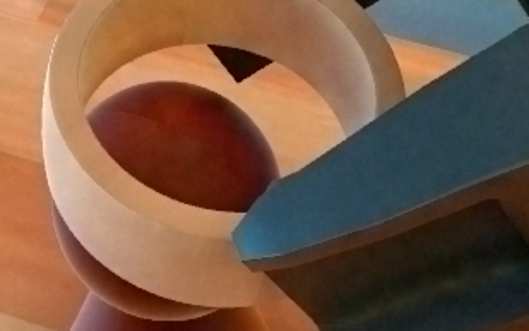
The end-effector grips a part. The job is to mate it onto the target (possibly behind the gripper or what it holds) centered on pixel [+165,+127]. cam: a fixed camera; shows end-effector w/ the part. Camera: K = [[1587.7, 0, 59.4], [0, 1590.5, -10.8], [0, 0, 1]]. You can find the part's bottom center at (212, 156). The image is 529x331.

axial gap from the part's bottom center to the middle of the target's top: 3.6 mm

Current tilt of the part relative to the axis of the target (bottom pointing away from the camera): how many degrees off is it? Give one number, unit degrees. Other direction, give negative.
1
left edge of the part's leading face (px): (43, 145)
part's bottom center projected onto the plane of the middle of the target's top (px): (212, 173)
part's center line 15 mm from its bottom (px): (227, 84)

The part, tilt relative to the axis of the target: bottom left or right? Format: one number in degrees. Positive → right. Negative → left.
-6
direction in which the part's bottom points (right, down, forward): [-0.04, 0.63, 0.78]

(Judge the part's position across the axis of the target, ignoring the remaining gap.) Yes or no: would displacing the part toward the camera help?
No

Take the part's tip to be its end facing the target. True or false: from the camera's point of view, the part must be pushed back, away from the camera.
True
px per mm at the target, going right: 8.0
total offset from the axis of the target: 8.9 mm
